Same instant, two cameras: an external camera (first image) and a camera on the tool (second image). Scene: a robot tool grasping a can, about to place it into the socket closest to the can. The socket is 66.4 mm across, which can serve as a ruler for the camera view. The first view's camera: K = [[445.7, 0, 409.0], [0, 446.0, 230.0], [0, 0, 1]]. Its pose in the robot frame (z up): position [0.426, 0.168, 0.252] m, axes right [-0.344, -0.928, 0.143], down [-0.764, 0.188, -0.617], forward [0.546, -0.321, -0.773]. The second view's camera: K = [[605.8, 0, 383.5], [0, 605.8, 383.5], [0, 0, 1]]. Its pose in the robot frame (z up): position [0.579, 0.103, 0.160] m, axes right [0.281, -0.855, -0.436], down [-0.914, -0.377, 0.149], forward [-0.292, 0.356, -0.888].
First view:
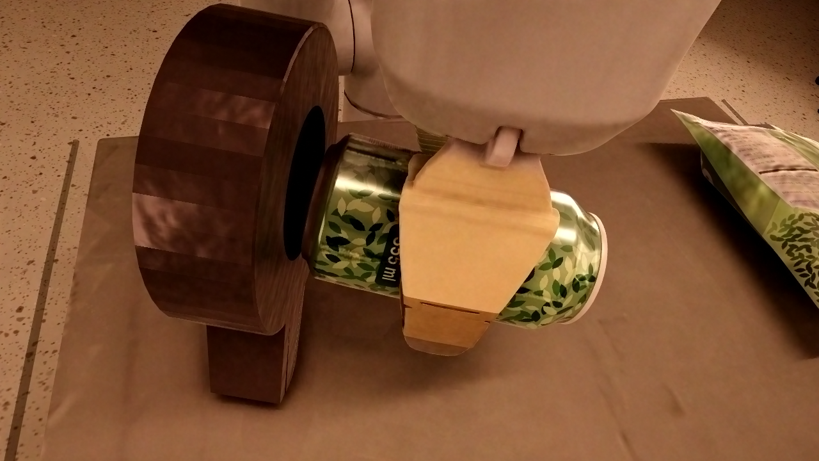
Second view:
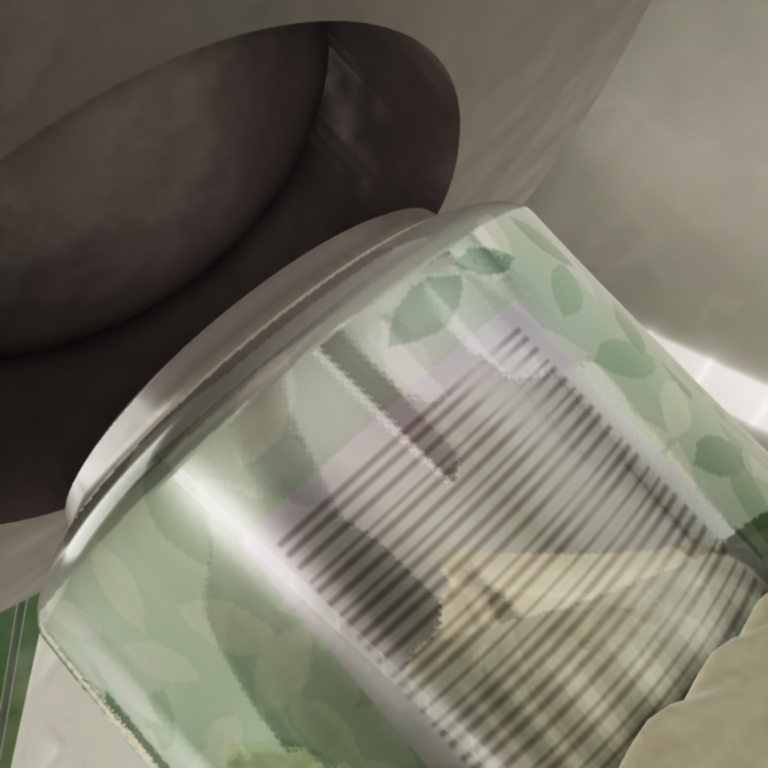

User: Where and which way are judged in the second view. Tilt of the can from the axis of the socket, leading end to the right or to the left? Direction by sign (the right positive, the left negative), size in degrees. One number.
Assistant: -3
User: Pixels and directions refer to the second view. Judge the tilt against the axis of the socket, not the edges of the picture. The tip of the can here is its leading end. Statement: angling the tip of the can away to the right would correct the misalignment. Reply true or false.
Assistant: true
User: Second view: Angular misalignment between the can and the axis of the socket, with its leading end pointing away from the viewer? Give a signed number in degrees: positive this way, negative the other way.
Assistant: -5
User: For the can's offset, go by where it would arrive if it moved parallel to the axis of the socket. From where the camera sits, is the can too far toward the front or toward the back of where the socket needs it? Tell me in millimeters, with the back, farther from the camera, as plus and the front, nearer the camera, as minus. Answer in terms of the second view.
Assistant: +6.7 mm
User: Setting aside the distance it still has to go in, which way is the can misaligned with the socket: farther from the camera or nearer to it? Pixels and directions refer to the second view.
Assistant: Farther
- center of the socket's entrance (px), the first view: (307, 184)
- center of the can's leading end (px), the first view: (317, 201)
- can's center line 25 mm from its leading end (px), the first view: (372, 215)
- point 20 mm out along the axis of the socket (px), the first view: (353, 193)
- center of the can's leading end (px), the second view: (269, 371)
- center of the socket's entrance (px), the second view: (224, 324)
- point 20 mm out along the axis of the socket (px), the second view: (340, 470)
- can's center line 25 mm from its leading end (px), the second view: (414, 535)
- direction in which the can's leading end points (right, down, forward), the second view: [-0.67, -0.74, 0.09]
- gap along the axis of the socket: 5.0 mm
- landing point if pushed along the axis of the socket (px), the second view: (244, 339)
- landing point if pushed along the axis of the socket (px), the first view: (305, 199)
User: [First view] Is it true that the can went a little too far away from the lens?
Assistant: Yes
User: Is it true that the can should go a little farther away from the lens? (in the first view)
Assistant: No
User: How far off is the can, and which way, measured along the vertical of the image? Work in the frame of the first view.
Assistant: 6.3 mm toward the bottom
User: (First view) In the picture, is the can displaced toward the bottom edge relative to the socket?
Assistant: Yes
